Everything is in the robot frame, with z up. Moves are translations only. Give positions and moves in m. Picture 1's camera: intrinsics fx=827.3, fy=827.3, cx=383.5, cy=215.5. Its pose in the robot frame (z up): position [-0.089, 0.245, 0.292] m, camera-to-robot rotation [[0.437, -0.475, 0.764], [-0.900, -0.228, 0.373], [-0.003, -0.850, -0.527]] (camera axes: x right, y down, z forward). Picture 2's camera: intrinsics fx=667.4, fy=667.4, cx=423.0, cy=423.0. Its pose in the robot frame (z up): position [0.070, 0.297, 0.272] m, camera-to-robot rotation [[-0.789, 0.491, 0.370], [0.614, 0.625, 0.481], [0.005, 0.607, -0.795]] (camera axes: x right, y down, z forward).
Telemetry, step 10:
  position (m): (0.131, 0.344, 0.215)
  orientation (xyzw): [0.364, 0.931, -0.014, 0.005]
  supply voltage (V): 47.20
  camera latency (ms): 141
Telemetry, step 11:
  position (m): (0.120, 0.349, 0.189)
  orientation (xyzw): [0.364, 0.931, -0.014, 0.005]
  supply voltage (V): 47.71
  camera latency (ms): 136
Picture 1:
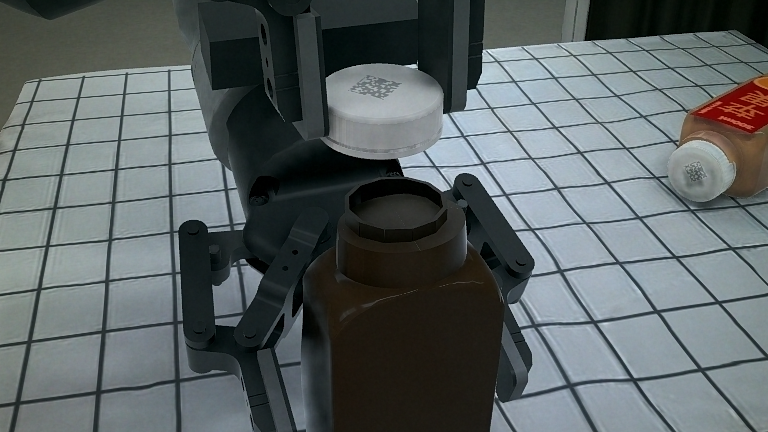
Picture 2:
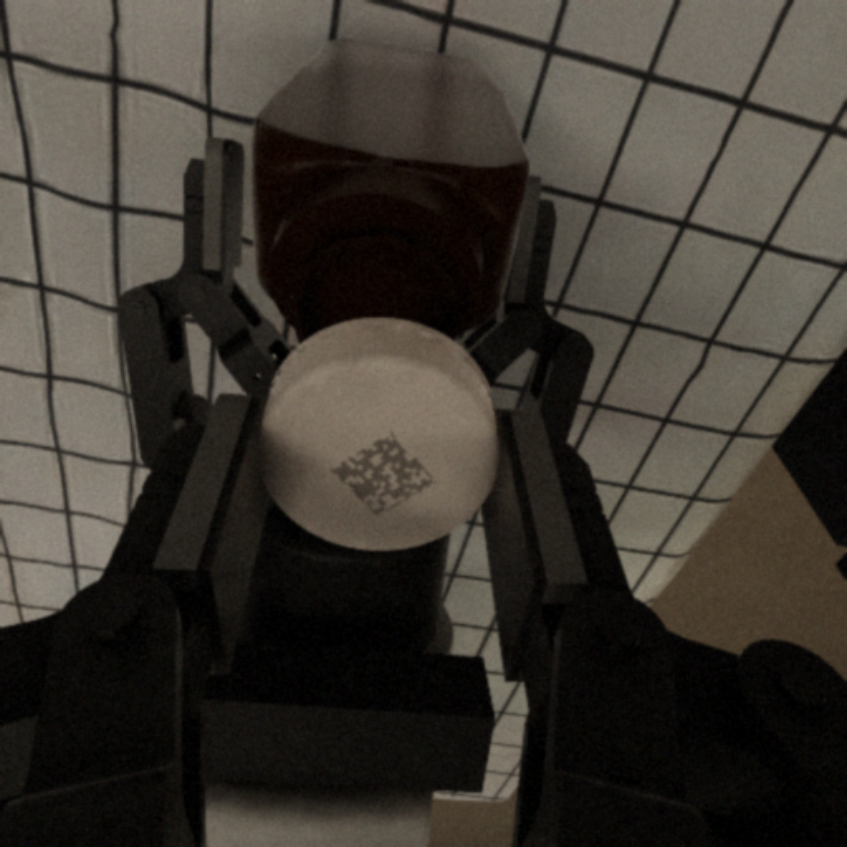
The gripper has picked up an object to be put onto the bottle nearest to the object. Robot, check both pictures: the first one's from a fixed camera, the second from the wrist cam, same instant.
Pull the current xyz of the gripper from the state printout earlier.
(0.120, 0.349, 0.189)
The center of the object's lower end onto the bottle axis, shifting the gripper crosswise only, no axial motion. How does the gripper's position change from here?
(-0.003, -0.007, 0.000)
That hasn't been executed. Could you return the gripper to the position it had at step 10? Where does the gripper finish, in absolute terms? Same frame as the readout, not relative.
(0.131, 0.344, 0.215)
